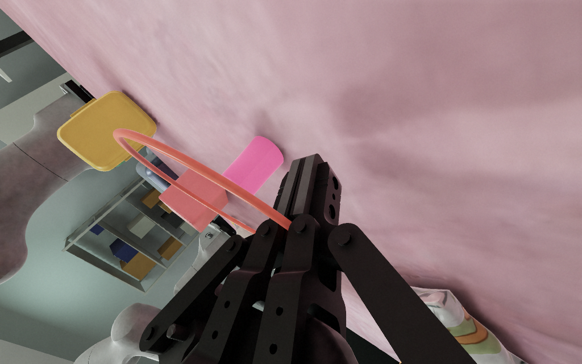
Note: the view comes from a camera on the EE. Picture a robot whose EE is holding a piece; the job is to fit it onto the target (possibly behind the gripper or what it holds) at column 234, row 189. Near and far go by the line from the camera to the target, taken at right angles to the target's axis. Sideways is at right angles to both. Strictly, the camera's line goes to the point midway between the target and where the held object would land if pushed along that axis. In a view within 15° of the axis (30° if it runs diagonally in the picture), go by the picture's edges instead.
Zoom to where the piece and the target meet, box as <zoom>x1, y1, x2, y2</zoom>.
<zoom>70, 30, 380, 340</zoom>
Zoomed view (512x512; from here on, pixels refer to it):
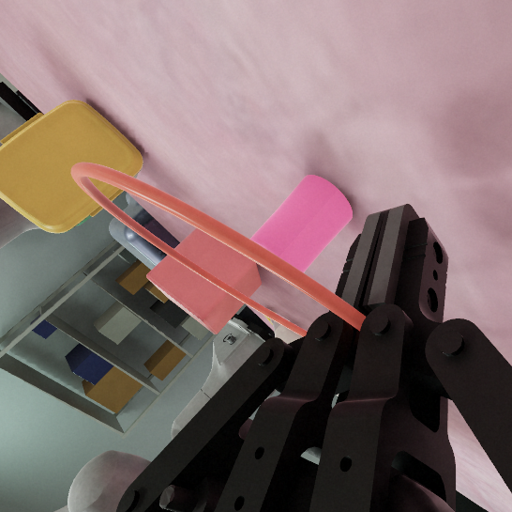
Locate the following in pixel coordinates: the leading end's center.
[260, 287]
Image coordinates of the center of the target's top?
[271, 262]
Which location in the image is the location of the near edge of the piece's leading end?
[291, 263]
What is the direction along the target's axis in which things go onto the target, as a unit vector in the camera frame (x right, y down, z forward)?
[0.56, -0.72, 0.41]
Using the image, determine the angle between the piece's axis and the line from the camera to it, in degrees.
83.5
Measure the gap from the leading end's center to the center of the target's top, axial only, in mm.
14.4
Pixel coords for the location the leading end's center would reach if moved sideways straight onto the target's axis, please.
[249, 286]
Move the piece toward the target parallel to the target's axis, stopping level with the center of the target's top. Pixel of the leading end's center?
[284, 261]
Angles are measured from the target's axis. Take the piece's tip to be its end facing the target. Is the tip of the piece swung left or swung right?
It's swung left.
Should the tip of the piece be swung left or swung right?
It should be swung right.
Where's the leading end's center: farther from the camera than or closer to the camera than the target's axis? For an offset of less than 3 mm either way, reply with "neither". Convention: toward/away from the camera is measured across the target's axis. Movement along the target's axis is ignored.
closer
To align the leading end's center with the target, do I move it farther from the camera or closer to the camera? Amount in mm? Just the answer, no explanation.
14.9 mm farther
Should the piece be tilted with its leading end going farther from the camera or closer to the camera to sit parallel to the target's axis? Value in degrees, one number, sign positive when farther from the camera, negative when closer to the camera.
4.0
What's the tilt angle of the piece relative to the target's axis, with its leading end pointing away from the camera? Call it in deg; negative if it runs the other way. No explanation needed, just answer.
-4.0
